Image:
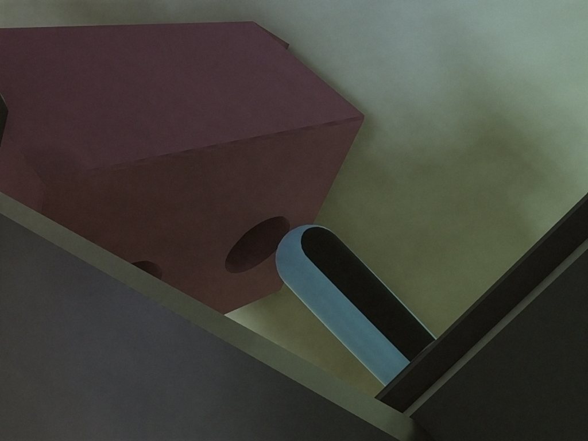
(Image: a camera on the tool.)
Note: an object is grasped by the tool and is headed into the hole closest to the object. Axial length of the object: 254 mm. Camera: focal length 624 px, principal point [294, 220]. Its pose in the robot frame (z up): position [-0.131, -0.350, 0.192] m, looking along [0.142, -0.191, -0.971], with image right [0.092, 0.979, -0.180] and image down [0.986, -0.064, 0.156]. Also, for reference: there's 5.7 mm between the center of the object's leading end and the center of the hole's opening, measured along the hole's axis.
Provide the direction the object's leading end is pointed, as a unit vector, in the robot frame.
[-0.70, -0.66, -0.27]
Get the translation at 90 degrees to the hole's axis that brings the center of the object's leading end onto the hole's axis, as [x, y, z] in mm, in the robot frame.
[6.4, -4.2, -3.3]
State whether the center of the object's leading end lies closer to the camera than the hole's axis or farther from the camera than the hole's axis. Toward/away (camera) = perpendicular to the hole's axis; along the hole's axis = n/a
Closer
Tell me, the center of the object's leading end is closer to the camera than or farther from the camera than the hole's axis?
Closer
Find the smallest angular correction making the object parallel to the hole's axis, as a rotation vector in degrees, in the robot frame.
[5, -6, 3]
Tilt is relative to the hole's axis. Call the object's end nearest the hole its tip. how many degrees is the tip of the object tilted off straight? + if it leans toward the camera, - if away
+8°
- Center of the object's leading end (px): [287, 234]
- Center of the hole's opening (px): [258, 245]
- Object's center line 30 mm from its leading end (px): [391, 344]
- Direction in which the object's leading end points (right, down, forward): [-0.66, -0.69, 0.29]
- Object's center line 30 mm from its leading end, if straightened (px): [390, 341]
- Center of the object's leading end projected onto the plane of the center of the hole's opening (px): [270, 217]
